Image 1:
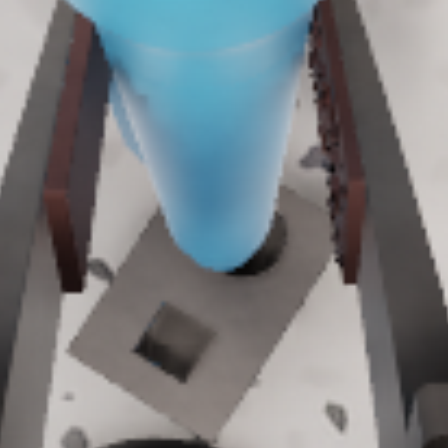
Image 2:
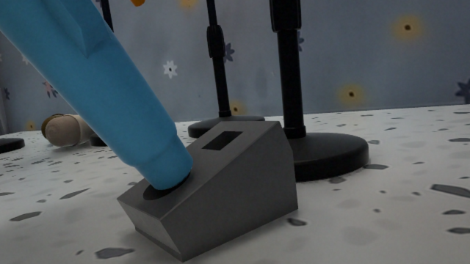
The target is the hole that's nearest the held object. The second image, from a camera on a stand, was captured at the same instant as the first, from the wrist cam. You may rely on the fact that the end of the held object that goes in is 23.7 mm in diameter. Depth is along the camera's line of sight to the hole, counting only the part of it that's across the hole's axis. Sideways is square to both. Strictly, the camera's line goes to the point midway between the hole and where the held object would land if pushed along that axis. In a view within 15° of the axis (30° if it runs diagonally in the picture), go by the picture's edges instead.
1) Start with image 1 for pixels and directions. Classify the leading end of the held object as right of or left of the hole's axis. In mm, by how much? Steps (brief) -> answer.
Leading end at (221, 234), hole at (243, 233)
Gap along the axis ≈ 3.6 mm
Pushed straight in, it lands at (221, 235)
Its miss has a component of 22.2 px left
Scale that way ≈ 3.31 px/mm
Offset = 22.2 / 3.31 = 6.7 mm
Answer: Left, 6.7 mm

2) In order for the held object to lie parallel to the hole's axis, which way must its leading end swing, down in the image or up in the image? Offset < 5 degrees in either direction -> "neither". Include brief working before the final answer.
Leading end at (221, 234)
50 mm back along its center line: (217, 184)
If it were straight, that would be at (216, 222)
The difference has a component of 38.4 px up in the image
At about 3.91 px/mm, that's 38.4 / 3.91 = 9.8 mm
Its tail end leans asin(9.8 / 50) = 11° that way, so its leading end points down in the image
Answer: Up

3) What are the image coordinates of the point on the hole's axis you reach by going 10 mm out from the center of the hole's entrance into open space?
(243, 231)

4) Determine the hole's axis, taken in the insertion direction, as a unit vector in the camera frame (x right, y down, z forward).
[0.07, 0.21, 0.98]

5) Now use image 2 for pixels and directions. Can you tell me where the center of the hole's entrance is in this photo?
(166, 183)

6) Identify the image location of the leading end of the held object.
(174, 173)

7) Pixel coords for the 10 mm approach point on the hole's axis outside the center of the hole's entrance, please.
(156, 166)

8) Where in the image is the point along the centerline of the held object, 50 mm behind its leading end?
(108, 91)

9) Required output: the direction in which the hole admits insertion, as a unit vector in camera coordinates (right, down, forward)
[0.42, 0.85, 0.33]

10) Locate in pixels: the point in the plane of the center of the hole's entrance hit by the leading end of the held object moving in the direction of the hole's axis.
(177, 179)

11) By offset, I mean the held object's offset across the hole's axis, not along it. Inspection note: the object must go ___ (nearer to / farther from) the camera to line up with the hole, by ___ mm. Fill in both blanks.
Farther from, 3.9 mm

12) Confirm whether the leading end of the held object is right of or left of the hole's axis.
Right

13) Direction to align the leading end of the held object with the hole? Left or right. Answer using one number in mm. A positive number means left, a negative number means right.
5.5
